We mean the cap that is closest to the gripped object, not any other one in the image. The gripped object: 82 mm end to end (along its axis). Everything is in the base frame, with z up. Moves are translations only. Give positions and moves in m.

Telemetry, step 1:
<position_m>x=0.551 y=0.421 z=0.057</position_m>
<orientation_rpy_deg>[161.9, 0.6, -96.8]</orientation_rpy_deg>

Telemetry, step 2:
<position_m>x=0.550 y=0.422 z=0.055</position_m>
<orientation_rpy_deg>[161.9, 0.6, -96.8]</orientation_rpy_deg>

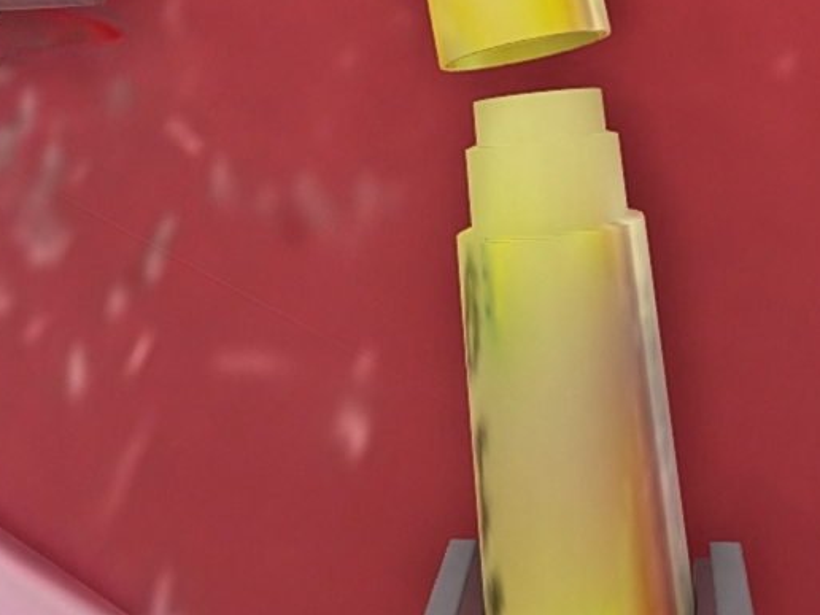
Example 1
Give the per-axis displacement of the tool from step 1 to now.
x=-0.001 y=0.001 z=-0.002
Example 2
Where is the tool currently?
x=0.550 y=0.422 z=0.055
